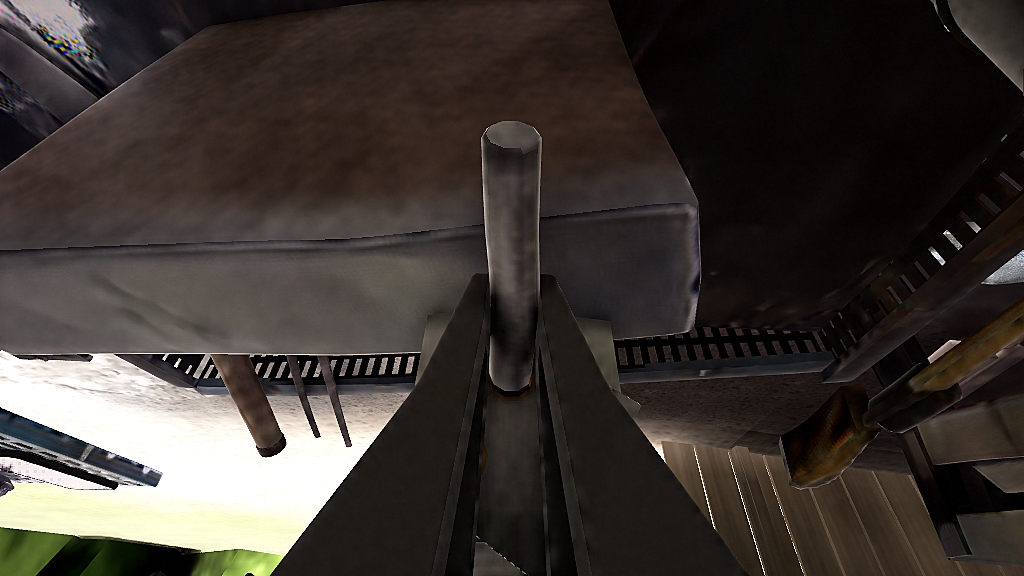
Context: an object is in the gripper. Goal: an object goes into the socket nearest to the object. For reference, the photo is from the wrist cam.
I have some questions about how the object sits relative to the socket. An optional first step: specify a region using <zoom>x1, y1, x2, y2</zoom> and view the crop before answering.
<zoom>410, 250, 570, 410</zoom>
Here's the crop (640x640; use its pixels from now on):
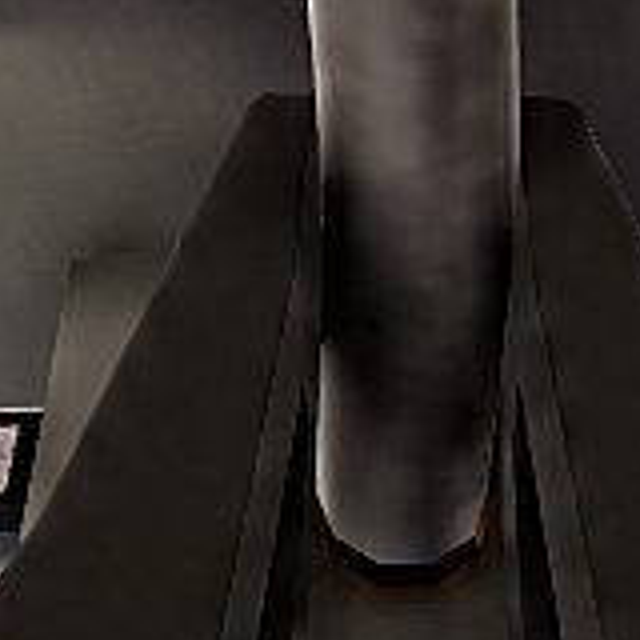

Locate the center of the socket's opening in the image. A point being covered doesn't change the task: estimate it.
[402, 506]

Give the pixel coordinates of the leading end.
[401, 496]

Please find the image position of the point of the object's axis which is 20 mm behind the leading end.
[406, 350]

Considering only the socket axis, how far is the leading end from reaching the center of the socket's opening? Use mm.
Can't tell exactly from nearly end-on: roughly 0 to 12 mm. A side view would settle it.

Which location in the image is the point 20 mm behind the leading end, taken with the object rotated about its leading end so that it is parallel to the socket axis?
[408, 404]

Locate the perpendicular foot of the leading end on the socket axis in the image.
[403, 488]

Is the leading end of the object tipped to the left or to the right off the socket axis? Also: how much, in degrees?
0°

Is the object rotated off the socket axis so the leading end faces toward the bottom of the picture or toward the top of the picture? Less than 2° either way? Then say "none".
down

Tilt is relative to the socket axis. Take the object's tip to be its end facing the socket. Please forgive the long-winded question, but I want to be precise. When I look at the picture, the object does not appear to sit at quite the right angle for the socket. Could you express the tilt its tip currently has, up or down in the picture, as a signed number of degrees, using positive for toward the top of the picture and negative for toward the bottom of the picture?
-10°

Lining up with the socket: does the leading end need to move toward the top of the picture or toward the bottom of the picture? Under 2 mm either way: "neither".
neither

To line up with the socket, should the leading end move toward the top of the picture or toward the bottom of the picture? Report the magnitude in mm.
0.5 mm up
